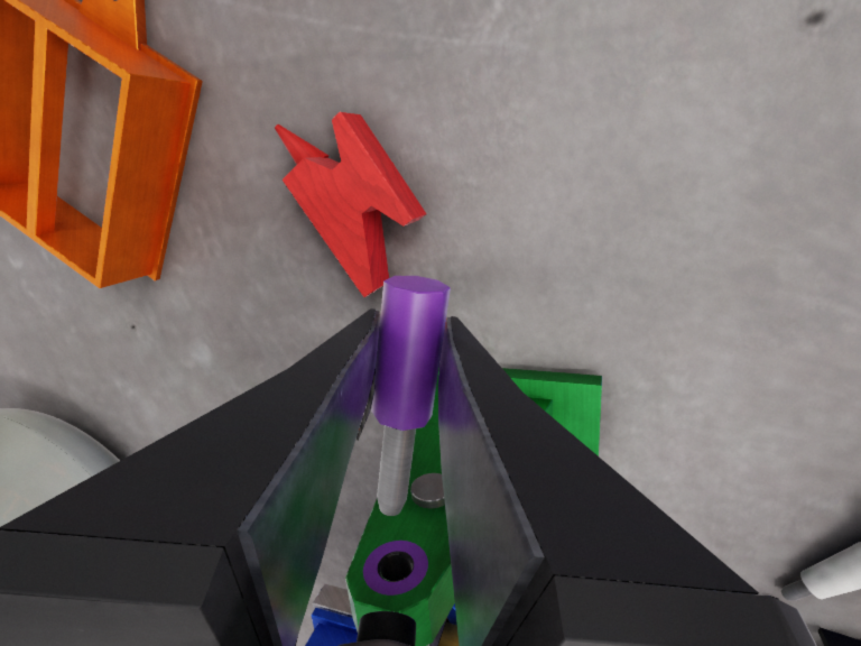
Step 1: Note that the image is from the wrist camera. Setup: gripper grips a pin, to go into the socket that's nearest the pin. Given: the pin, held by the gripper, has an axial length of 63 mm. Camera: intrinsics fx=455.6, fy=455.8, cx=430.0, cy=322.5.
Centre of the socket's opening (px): (395, 566)
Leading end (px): (390, 508)
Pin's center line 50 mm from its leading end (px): (411, 336)
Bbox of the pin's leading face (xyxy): [378, 500, 402, 517]
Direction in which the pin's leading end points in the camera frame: [-0.13, 0.94, 0.32]
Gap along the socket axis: 17 mm
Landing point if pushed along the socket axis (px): (397, 558)
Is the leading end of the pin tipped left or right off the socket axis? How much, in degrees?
Left, 12 degrees
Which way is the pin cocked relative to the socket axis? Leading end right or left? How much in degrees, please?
Left, 12 degrees
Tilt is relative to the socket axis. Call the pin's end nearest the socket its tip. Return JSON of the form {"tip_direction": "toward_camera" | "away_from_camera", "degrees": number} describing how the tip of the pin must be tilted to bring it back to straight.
{"tip_direction": "toward_camera", "degrees": 3}
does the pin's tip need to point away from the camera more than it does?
no
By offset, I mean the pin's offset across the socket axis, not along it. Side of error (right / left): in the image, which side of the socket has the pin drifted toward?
Right
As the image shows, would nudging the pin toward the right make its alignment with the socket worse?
Yes
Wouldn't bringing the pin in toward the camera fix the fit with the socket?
Yes
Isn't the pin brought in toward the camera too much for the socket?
No
